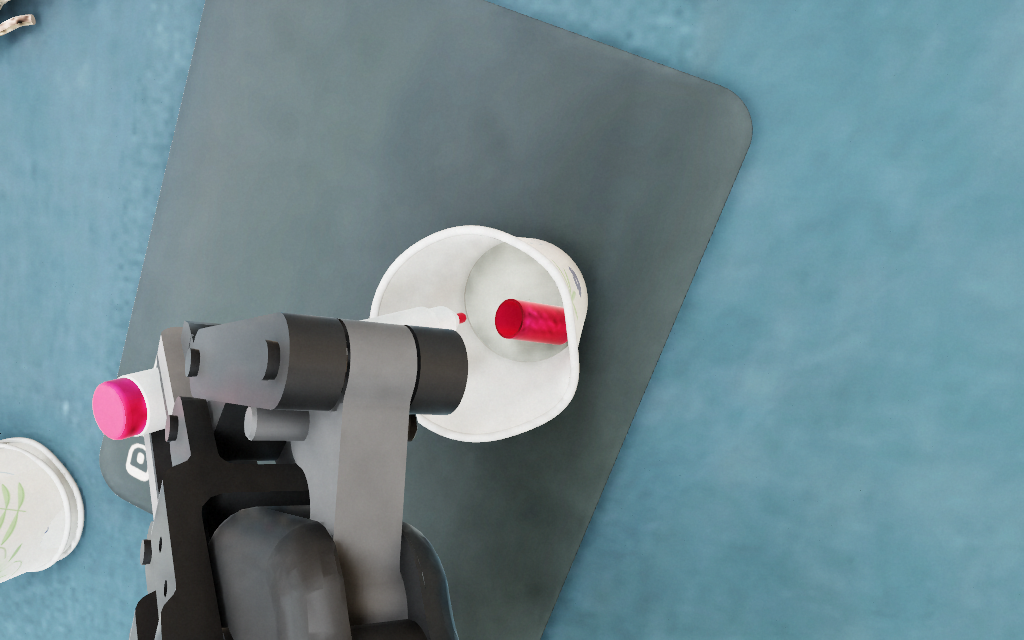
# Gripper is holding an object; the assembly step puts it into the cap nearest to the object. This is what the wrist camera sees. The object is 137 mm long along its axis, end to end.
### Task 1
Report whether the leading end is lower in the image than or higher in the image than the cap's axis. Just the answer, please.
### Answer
lower

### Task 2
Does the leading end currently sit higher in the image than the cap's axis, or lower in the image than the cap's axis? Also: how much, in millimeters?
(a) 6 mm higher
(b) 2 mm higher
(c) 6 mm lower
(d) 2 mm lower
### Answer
d

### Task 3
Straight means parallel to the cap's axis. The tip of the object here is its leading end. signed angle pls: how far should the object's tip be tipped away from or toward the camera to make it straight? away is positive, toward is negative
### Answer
-13.9°

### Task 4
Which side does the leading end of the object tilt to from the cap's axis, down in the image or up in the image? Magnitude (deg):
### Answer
13.0° up

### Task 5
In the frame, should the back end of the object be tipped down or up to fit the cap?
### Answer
up
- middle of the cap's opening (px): (508, 318)
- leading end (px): (463, 317)
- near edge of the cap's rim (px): (521, 320)
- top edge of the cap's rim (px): (511, 301)
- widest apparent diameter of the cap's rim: 35 px
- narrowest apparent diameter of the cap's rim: 25 px
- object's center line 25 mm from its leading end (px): (421, 328)
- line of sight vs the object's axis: 35.6°
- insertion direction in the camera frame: [0.68, 0.10, 0.72]
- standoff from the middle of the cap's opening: 23 mm
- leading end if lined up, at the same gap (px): (465, 312)
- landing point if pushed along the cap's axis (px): (507, 323)
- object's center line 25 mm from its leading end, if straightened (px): (410, 309)
